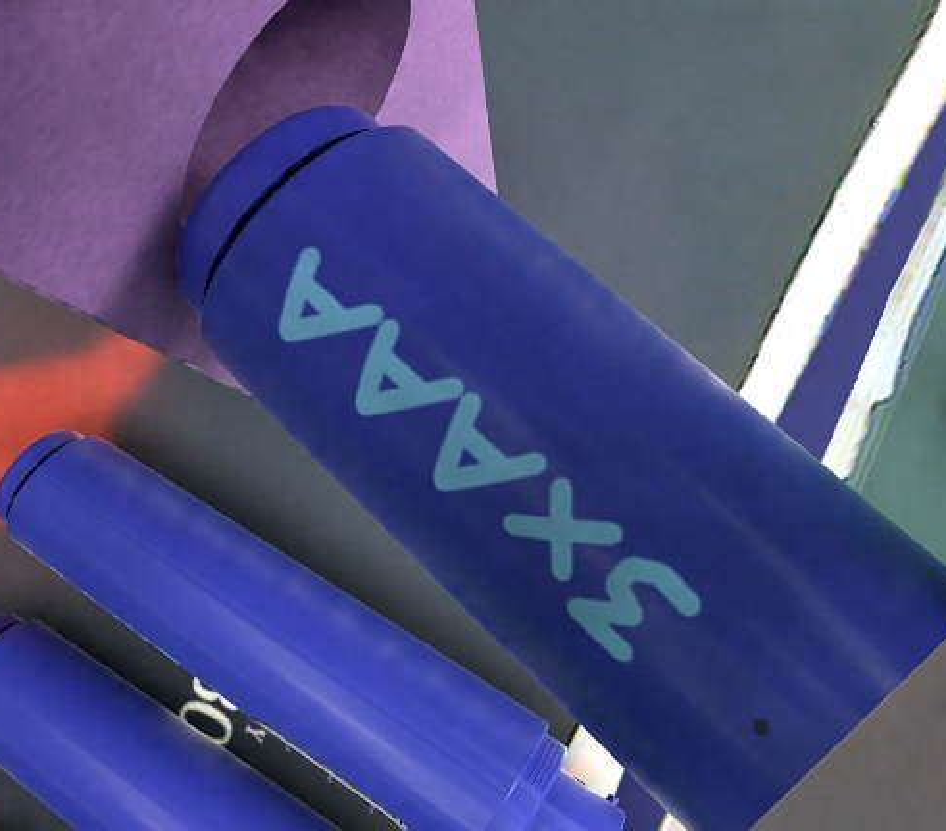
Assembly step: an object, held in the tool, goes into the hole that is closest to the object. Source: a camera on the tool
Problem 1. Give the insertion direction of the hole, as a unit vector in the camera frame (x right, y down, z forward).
[-0.82, -0.57, 0.00]
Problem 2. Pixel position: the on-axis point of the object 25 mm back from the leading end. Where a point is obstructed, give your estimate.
[437, 351]
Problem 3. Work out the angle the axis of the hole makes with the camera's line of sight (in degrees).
67.8°
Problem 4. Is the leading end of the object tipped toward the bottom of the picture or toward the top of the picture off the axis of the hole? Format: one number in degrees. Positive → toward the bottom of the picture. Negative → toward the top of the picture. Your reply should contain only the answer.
-6.8
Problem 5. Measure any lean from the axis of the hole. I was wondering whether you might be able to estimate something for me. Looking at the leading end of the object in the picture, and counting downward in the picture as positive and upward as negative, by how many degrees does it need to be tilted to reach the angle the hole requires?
+6.8°
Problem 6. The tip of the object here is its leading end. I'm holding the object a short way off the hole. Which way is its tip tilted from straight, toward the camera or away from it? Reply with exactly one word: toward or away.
away
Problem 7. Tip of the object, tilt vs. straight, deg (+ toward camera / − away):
-4.9°
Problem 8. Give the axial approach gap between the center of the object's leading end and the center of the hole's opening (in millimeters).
2.1 mm
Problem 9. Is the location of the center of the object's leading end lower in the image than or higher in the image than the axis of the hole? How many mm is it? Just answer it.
Lower, 9.5 mm
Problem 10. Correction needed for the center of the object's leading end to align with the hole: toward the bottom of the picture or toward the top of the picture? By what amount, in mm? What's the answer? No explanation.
Up, 9.5 mm
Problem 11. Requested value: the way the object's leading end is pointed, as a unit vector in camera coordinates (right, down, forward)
[-0.74, -0.66, 0.08]
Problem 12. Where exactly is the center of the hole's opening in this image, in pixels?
[304, 115]
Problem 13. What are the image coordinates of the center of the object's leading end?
[267, 197]
